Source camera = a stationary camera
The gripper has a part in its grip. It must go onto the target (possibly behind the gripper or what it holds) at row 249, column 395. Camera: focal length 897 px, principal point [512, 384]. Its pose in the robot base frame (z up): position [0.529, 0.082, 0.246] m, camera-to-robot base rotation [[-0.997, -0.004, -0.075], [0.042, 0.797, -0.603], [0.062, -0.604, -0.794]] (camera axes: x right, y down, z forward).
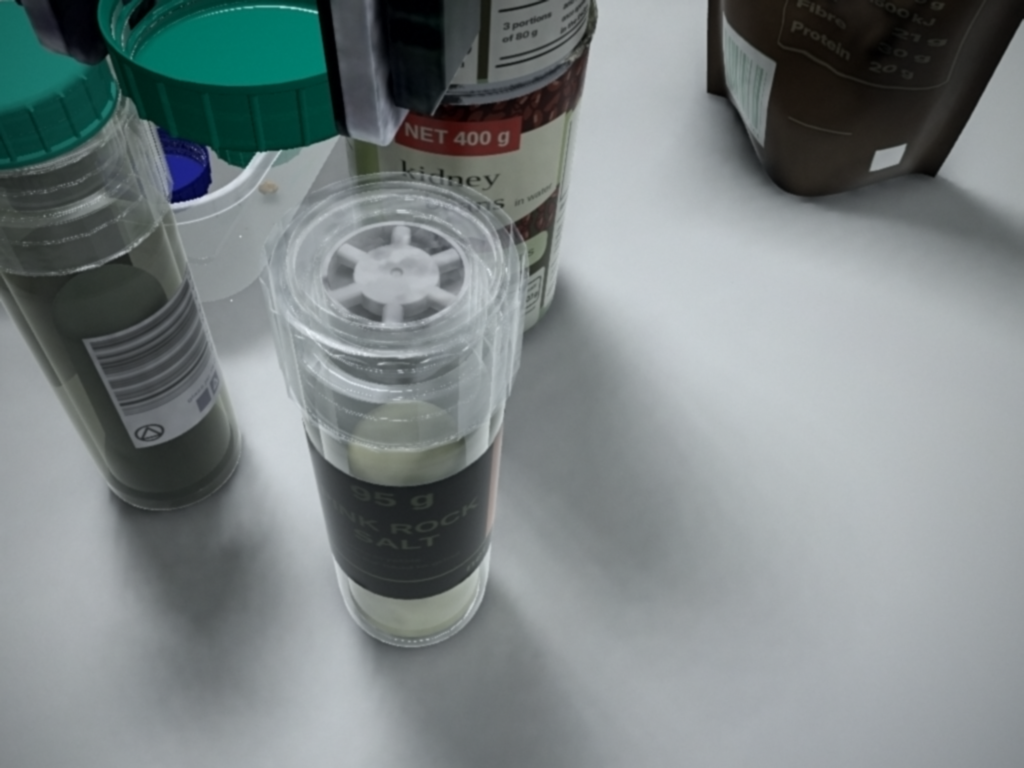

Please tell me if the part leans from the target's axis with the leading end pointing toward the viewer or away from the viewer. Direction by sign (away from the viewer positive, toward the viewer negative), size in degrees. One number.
-1
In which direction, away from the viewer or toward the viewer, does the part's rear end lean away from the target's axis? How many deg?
1° away
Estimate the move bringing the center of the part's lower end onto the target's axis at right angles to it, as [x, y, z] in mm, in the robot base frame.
[-18.2, 4.3, 0.0]
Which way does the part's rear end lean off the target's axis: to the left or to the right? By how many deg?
1° right
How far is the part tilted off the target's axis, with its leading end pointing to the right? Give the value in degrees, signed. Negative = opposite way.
-1
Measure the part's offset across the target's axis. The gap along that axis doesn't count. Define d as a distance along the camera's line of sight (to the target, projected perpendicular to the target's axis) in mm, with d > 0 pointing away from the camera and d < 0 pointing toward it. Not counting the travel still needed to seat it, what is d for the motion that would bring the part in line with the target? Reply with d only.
-7
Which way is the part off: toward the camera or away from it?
Away from the camera, 7 mm.
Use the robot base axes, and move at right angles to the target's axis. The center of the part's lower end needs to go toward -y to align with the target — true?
No
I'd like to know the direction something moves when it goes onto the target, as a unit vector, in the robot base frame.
[0.00, 0.00, -1.00]
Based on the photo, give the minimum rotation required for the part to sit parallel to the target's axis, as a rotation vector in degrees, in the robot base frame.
[-1, 1, 0]
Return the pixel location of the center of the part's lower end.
[264, 76]
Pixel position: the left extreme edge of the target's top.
[284, 259]
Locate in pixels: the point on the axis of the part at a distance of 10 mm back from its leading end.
[254, 13]
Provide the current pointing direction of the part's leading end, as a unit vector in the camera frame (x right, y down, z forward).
[-0.08, 0.62, 0.78]
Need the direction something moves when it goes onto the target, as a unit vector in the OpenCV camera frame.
[-0.06, 0.60, 0.79]
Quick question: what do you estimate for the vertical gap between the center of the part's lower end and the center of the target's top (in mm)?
31
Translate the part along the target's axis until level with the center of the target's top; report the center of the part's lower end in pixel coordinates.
[291, 230]
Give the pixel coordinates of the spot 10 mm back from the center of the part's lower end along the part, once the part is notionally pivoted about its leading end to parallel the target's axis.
[253, 13]
